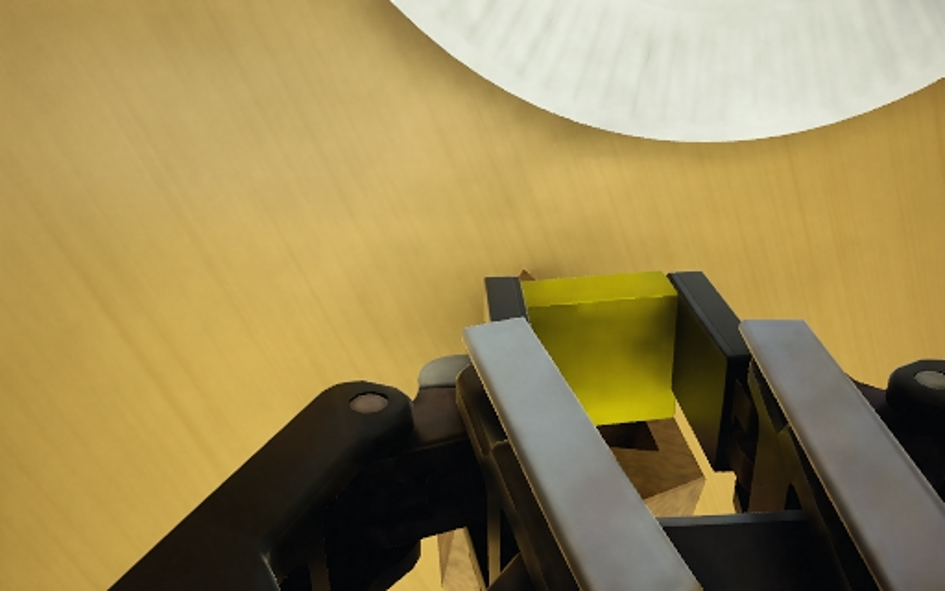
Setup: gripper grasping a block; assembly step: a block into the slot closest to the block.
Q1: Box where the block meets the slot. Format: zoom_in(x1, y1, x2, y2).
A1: zoom_in(430, 240, 740, 550)
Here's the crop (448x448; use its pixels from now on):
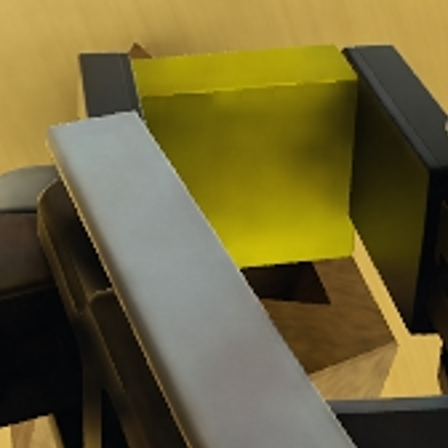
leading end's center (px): [229, 246]
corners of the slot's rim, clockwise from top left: [98, 229], [306, 250], [332, 305], [110, 285]
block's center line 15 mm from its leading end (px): [232, 150]
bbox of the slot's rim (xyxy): [98, 229, 332, 305]
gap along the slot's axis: 9.0 mm
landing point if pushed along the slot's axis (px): [213, 298]
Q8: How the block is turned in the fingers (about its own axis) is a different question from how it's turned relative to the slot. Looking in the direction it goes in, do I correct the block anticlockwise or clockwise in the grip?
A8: clockwise
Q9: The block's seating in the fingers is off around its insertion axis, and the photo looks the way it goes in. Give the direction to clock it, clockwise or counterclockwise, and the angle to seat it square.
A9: clockwise, 6°
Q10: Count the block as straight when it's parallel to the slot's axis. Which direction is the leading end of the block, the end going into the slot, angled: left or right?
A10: right
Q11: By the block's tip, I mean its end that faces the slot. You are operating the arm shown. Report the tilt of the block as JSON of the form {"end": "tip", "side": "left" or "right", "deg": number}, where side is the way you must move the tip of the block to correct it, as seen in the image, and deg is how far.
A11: {"end": "tip", "side": "left", "deg": 12}
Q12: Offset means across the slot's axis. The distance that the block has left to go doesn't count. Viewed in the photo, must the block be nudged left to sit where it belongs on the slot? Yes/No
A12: Yes
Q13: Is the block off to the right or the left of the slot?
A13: It's off to the right.
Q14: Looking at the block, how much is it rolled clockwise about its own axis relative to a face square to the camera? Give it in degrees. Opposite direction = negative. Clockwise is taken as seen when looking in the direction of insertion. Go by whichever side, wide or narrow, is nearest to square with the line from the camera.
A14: -17
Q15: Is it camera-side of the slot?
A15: Yes.
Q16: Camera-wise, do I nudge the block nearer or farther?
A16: farther
